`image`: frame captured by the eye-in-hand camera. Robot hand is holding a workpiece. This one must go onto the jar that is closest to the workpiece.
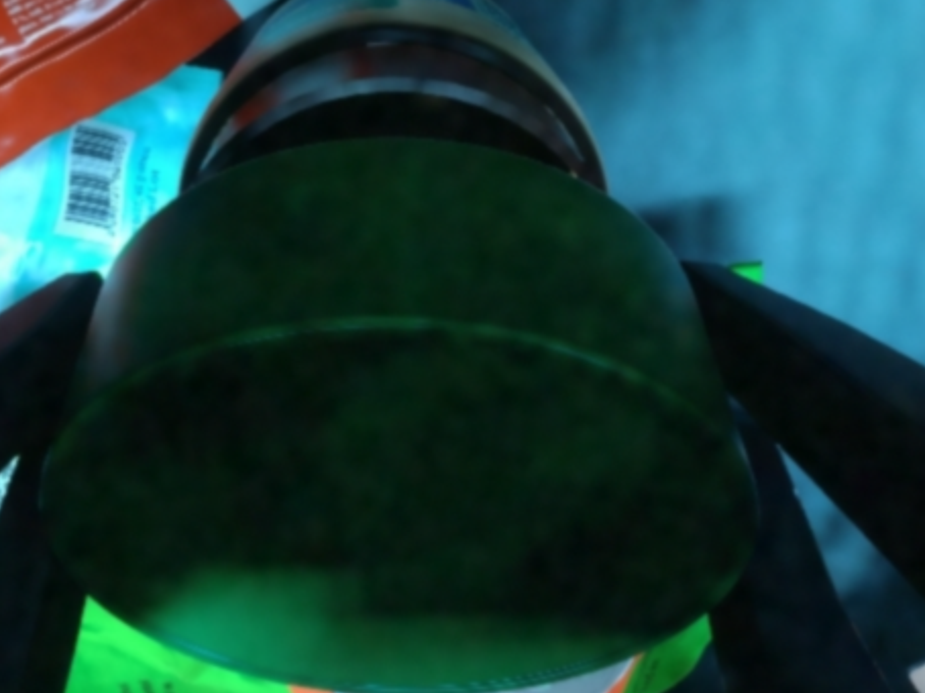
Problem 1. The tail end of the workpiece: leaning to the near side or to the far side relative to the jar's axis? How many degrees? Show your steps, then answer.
If it were straight, the workpiece would be seen about 33° from end-on
It's seen about 52° from end-on
Its tail end leans 52 - 33 = 19° to the far side, so its leading end points to the near side
So: 19 deg to the far side

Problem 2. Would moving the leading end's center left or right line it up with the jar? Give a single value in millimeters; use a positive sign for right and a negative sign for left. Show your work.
Leading end at (392, 372), jar at (393, 304)
Gap along the axis ≈ 14.6 mm
Pushed straight on, it lands at (391, 308)
Its miss has a component of 2.4 px left
Scale that way ≈ 7.89 px/mm
Offset = 2.4 / 7.89 = 0.3 mm
So: 0.3

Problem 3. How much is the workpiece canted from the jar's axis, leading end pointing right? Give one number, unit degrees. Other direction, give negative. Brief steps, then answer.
Leading end at (392, 372)
20 mm back along its center line: (391, 546)
If it were straight, that would be at (394, 496)
The difference has a component of 3.8 px left
At about 10.94 px/mm, that's 3.8 / 10.94 = 0.3 mm
Its tail end leans asin(0.3 / 20) = 1° that way, so its leading end points right
So: 1
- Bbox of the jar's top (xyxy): [163, 76, 631, 496]
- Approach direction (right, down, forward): [0.04, -0.32, 0.95]
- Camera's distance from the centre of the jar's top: 11.3 cm
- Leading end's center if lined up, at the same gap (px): (395, 367)
